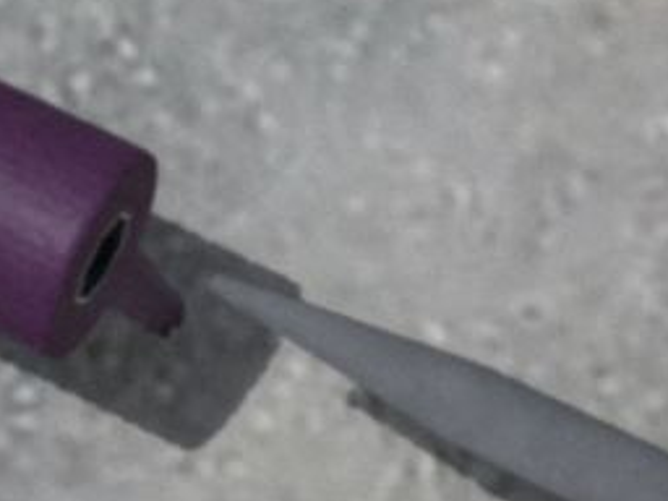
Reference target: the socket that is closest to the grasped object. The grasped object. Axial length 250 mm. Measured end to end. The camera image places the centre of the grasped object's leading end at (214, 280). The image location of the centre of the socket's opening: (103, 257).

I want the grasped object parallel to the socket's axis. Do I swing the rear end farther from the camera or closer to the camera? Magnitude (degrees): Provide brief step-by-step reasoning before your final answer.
If it were straight, the grasped object would be seen about 78° from end-on
It's seen about 78° from end-on
Its rear end leans 78 - 78 = 0°
Answer: 0 degrees
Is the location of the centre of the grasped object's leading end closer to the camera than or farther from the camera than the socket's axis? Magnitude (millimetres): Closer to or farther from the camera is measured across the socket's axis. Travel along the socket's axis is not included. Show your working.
Leading end at (214, 280), socket at (103, 257)
Gap along the axis ≈ 10.3 mm
Pushed straight in, it lands at (113, 231)
Its miss has a component of 2.1 px closer to the camera
Scale that way ≈ 2.69 px/mm
Offset = 2.1 / 2.69 = 0.8 mm
Answer: Closer, 0.8 mm
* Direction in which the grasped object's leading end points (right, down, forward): [-0.88, -0.44, 0.18]
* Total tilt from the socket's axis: 0 degrees
